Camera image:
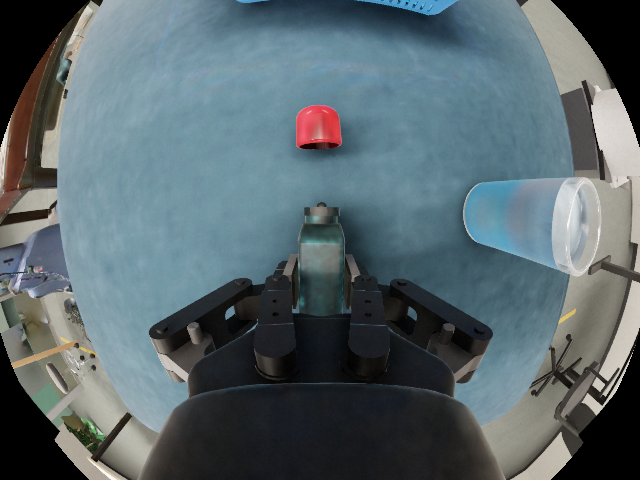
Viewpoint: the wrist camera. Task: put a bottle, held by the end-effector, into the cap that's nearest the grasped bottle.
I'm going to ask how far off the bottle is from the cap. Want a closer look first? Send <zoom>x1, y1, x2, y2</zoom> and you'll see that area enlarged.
<zoom>210, 60, 490, 340</zoom>
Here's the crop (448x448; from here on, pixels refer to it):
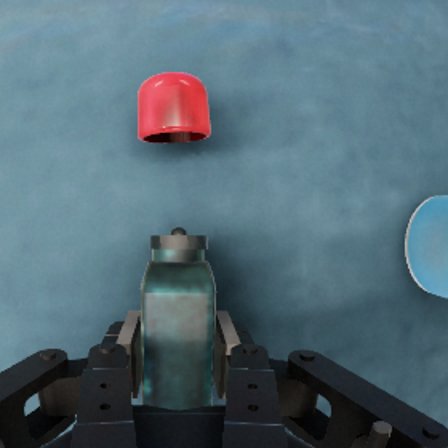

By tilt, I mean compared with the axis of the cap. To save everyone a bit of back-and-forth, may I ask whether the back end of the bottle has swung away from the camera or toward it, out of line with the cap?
Toward

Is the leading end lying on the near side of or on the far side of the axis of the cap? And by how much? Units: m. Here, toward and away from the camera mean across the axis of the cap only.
Can't tell exactly from this view: somewhere between 0.004 m to the near side and 0.012 m to the far side. I'd look again from closer, or from another side.

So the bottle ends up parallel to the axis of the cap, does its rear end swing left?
No

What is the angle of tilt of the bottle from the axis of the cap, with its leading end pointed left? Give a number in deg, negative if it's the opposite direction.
-3

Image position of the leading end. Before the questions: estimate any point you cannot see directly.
(178, 226)

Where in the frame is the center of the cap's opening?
(174, 137)

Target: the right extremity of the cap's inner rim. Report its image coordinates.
(206, 136)

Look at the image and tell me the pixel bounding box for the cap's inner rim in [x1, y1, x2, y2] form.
[143, 131, 206, 142]

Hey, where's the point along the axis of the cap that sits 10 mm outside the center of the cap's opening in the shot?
(175, 162)

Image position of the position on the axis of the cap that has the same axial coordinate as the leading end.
(179, 227)

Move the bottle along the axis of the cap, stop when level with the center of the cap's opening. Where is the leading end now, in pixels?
(174, 139)

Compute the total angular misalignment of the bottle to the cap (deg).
7
